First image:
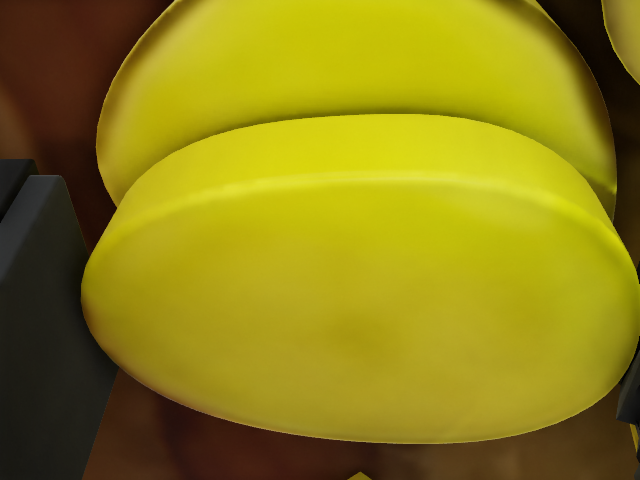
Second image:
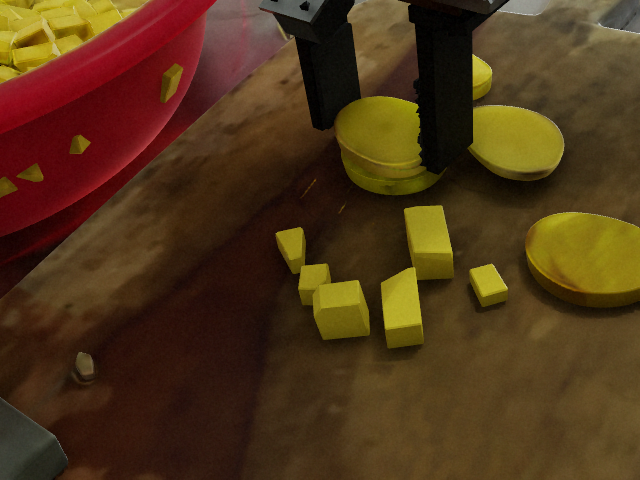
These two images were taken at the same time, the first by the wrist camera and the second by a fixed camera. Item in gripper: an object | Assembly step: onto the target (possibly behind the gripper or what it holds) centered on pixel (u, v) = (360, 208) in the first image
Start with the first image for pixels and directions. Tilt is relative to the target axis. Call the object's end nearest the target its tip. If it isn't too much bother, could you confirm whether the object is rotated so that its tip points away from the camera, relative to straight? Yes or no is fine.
No

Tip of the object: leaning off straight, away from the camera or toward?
Toward

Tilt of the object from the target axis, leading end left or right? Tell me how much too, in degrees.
Left, 1°

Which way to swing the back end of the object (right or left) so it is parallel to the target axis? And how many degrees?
Left, 1°

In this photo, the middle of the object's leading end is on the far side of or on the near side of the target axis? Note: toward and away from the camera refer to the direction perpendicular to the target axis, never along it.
Far side

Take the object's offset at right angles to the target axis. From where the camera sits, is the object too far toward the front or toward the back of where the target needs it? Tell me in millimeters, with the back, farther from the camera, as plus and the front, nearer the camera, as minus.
+5 mm
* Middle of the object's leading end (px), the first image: [360, 262]
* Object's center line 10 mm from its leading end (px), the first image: [360, 333]
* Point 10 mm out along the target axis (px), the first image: [360, 271]
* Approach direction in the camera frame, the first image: [0.05, -0.66, 0.75]
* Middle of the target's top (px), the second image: [395, 143]
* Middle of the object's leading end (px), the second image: [388, 144]
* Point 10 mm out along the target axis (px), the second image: [393, 126]
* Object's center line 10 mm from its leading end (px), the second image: [385, 128]
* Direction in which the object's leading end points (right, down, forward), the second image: [0.19, 0.68, 0.71]
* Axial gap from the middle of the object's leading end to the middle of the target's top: 3 mm
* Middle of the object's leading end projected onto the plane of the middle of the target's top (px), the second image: [388, 149]
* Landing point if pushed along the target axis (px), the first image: [361, 244]
